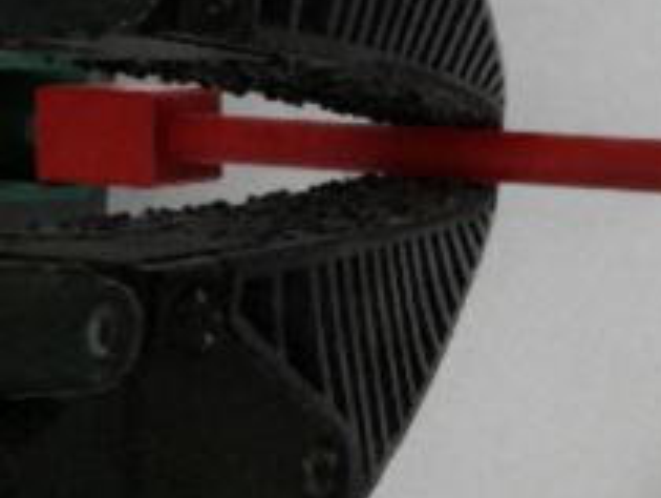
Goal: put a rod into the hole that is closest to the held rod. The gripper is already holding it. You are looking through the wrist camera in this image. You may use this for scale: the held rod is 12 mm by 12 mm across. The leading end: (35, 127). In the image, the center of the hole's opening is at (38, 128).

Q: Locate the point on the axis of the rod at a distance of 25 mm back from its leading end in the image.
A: (176, 136)
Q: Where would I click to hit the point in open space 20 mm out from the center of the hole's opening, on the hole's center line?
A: (156, 137)
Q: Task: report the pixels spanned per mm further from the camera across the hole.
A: 6.3
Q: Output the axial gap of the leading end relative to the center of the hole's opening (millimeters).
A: 5 mm
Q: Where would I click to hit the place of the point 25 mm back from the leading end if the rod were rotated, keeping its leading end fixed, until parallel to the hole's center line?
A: (188, 138)
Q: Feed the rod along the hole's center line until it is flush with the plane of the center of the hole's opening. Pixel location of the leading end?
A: (8, 125)
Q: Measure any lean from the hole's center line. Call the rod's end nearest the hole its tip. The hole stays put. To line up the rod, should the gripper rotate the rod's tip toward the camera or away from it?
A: Rotate the tip 4° toward the camera.
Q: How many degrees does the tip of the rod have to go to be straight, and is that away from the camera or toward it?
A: 4°, toward the camera
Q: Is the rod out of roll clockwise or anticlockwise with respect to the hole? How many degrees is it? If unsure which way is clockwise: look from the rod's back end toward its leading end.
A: Anticlockwise, 5°
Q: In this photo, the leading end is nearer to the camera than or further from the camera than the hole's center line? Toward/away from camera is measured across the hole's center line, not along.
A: Nearer
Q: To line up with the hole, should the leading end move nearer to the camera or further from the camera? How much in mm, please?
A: Further, 5 mm
